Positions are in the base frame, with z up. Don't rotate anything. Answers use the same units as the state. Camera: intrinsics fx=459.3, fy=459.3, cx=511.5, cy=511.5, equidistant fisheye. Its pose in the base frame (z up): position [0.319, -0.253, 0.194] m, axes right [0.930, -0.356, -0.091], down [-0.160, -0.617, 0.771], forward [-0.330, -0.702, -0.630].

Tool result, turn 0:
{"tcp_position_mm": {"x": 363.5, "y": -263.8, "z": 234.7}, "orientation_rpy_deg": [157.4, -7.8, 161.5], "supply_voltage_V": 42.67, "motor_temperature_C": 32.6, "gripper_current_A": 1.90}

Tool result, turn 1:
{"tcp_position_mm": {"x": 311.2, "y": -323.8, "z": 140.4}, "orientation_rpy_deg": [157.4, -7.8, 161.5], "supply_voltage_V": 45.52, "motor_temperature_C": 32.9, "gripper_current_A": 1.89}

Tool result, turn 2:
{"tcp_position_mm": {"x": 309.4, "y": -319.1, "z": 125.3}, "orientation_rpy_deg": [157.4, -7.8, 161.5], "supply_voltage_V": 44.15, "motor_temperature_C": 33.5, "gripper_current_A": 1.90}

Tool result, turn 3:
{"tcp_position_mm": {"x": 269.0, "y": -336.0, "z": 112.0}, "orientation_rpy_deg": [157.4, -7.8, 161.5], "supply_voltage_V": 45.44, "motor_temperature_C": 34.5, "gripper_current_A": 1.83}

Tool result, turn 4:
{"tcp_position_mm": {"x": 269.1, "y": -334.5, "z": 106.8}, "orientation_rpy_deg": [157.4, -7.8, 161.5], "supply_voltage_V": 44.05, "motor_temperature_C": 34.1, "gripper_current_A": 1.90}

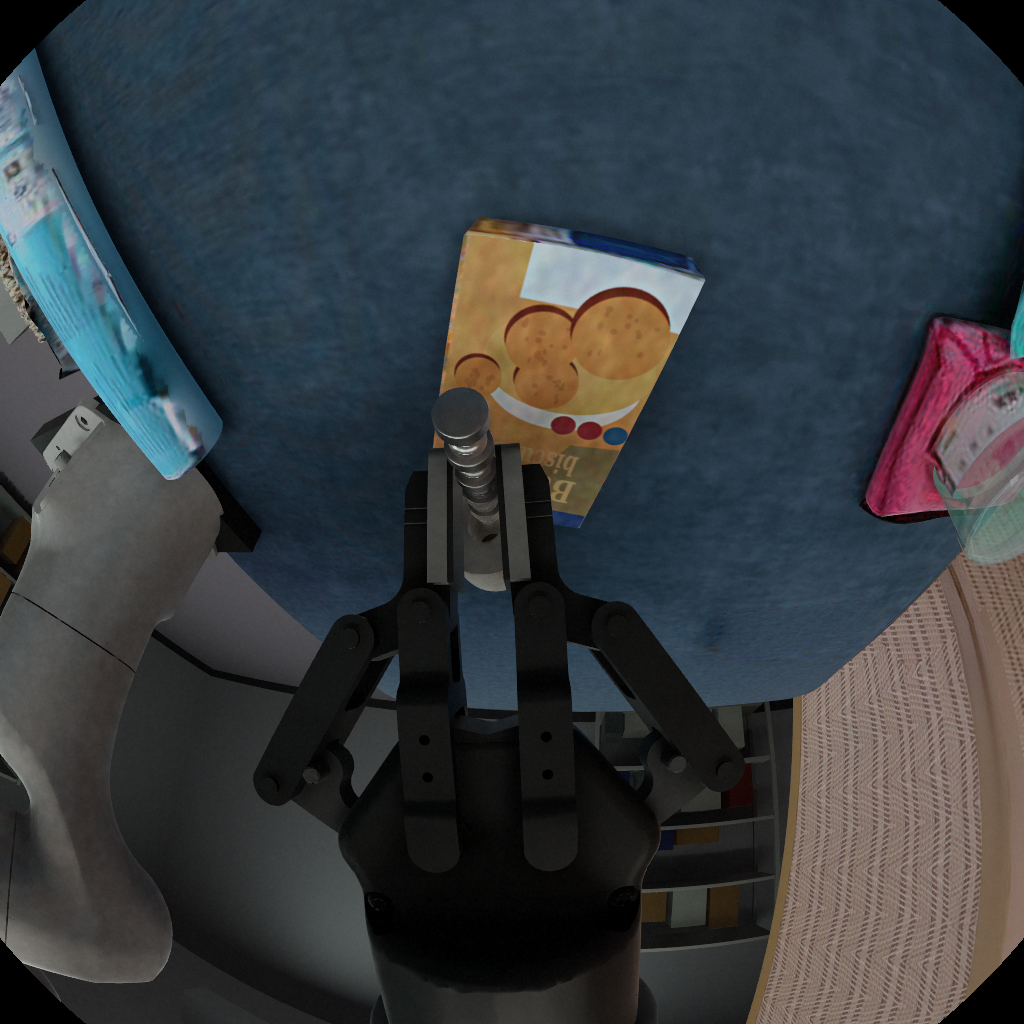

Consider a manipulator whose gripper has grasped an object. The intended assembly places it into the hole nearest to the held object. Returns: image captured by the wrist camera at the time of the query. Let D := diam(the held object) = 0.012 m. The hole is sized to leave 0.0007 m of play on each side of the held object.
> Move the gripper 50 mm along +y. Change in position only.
{"x": 0.0, "y": 50.0, "z": 0.0}

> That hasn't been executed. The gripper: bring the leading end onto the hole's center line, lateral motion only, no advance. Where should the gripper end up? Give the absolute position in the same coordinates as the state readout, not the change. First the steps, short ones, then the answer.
Now at {"x": 269.1, "y": -334.5, "z": 106.8}
Move by {"x": -3.1, "y": 0.6, "z": 1.1}
x: 269.1 - 3.1 = 266.0
y: -334.5 + 0.6 = -333.9
z: 106.8 + 1.1 = 107.9
Final answer: {"x": 266.0, "y": -333.9, "z": 107.9}
